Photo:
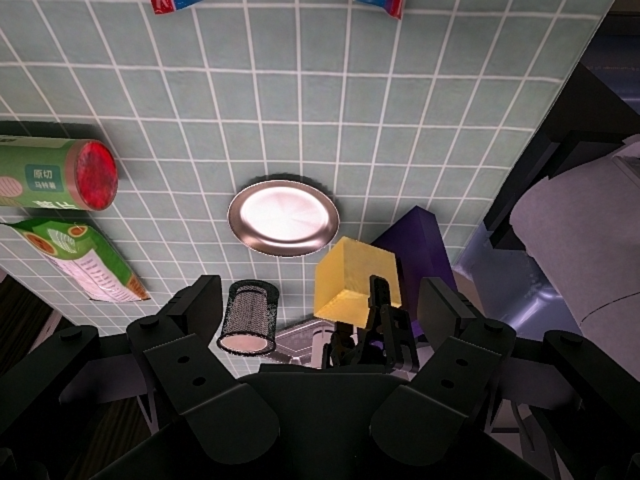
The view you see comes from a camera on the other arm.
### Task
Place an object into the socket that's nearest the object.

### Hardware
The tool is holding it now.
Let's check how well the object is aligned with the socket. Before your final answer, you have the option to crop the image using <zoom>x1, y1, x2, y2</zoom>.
<zoom>320, 210, 470, 360</zoom>
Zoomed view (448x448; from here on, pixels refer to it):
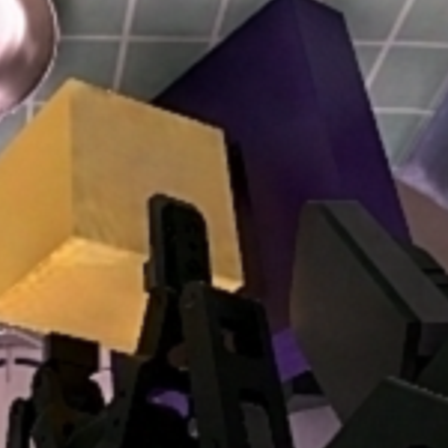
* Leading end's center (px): (177, 243)

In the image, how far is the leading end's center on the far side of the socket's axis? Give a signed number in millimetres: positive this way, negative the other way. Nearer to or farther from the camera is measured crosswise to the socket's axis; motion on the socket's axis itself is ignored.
-2.8

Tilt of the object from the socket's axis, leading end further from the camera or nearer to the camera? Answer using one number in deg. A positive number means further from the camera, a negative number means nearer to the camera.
-4

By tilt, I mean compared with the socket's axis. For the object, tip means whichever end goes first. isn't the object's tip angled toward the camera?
yes
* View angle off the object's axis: 57 degrees
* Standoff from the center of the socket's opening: 9.6 mm
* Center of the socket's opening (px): (190, 252)
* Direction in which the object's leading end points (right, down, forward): [0.88, 0.31, 0.35]
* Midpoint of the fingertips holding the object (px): (118, 247)

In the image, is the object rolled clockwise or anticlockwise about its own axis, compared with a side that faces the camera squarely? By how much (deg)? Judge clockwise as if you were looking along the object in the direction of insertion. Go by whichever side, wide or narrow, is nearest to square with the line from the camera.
Anticlockwise, 35 degrees
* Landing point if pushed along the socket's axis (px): (195, 250)
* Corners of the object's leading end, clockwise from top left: (123, 211), (223, 129), (246, 285), (131, 355)

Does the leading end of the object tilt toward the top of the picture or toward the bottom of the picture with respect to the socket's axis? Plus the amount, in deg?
Up, 2 degrees

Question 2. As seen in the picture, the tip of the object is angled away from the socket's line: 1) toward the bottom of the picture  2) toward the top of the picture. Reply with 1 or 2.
2
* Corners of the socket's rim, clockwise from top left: (128, 219), (238, 138), (268, 293), (142, 364)
